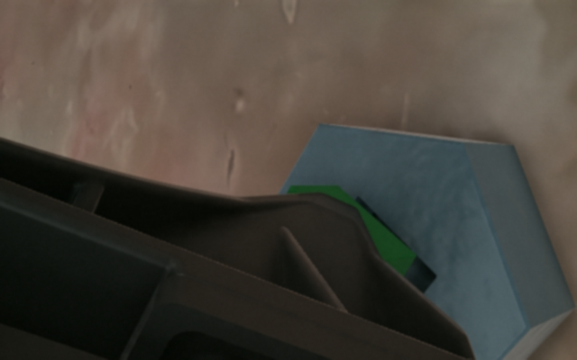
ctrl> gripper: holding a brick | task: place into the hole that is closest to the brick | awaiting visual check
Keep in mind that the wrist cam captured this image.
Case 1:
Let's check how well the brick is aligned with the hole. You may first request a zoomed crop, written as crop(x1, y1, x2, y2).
crop(210, 0, 570, 360)
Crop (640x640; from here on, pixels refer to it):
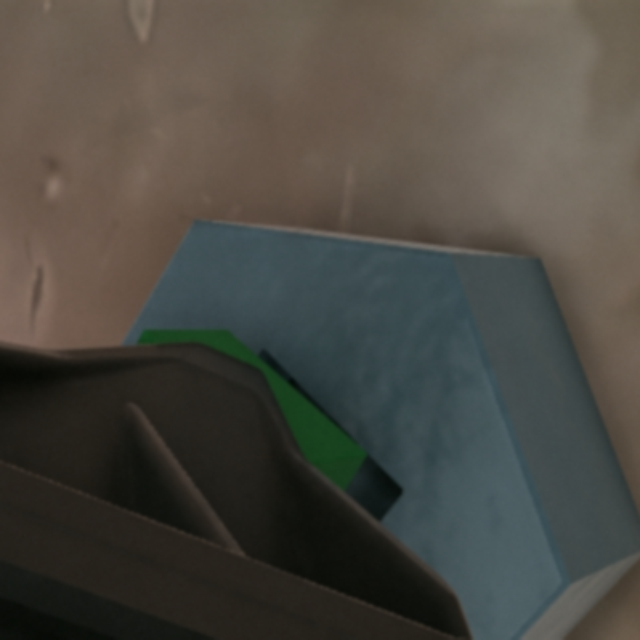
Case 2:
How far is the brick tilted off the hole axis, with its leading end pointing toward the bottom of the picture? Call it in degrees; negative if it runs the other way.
1
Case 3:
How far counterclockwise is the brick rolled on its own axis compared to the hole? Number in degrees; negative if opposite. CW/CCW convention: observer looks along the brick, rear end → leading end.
5
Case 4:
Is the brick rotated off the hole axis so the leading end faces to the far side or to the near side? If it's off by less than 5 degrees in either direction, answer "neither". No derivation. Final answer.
neither
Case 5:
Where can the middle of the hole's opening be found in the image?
[276, 490]
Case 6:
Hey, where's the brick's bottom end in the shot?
[247, 469]
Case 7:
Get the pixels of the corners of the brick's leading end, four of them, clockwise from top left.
[226, 328], [368, 453], [268, 615], [144, 482]
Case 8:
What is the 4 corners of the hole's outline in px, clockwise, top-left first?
[263, 347], [404, 490], [289, 636], [168, 490]
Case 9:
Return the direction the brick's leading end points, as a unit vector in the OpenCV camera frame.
[0.70, 0.00, 0.72]
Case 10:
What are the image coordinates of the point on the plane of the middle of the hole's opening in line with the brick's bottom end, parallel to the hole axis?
[273, 464]
